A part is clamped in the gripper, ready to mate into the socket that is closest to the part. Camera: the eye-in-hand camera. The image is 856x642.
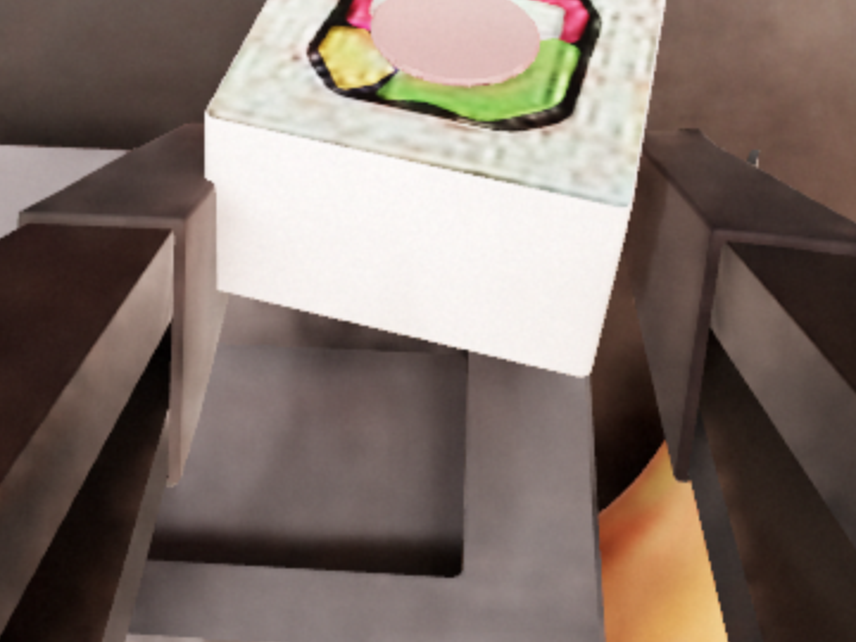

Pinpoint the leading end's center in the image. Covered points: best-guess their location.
(434, 204)
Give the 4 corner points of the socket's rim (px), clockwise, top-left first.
(150, 268), (470, 282), (463, 578), (74, 555)
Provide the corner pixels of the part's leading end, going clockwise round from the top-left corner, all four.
(312, 61), (632, 129), (588, 385), (201, 291)
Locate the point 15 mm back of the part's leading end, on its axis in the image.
(449, 89)
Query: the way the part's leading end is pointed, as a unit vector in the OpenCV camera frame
[-0.06, 0.79, 0.61]
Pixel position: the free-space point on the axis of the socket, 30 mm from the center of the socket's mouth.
(275, 209)
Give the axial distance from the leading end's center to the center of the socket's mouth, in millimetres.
25.9
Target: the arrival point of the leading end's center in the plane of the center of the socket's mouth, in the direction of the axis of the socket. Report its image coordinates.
(430, 371)
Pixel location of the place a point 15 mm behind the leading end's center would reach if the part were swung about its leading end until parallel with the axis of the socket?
(436, 89)
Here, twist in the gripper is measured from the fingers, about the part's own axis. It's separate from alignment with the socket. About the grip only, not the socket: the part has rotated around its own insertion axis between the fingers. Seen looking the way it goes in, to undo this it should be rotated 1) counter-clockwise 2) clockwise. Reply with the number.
1
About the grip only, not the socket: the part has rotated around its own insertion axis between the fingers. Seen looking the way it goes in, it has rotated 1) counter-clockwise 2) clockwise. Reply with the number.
2
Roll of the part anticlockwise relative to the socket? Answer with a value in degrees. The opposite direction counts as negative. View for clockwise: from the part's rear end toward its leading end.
-10
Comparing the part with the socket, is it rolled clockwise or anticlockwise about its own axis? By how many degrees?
10° clockwise
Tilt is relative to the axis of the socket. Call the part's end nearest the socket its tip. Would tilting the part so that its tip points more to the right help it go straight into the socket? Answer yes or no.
yes
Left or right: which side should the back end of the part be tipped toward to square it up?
Left
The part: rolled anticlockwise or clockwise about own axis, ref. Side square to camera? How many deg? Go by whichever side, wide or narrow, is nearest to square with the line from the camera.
7° clockwise
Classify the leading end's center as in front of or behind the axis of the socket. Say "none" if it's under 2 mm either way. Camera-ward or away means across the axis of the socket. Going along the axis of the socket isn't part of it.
Behind
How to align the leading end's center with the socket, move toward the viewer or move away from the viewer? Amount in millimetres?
4.5 mm toward
